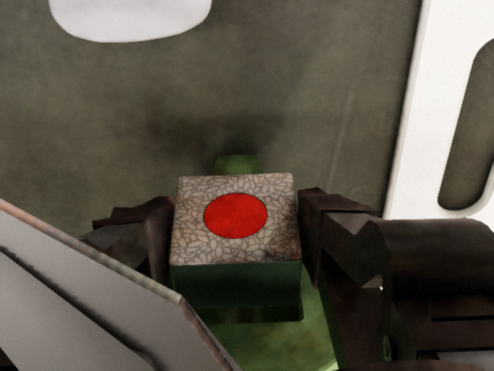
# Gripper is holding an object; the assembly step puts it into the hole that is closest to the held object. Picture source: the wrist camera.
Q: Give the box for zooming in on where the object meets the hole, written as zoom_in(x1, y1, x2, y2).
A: zoom_in(80, 101, 350, 371)
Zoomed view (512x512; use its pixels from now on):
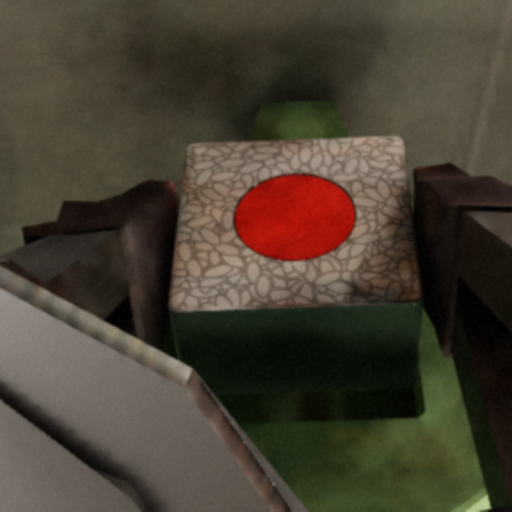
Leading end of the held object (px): (300, 302)
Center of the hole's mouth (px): (301, 329)
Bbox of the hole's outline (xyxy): [178, 249, 426, 426]
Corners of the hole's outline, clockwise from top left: (196, 256), (404, 249), (426, 417), (178, 426)
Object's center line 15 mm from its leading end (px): (296, 240)
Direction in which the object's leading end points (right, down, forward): [0.03, 0.74, 0.67]
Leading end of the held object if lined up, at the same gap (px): (300, 321)
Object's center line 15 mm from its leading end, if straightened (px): (296, 235)
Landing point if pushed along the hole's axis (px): (300, 310)
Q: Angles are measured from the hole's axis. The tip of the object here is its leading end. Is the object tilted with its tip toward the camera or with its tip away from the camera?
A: It's tilted 4° with its tip away from the camera.
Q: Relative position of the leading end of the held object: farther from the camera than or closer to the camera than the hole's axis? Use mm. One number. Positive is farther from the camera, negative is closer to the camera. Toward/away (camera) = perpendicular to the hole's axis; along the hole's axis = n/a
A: +4
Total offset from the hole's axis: 4 mm
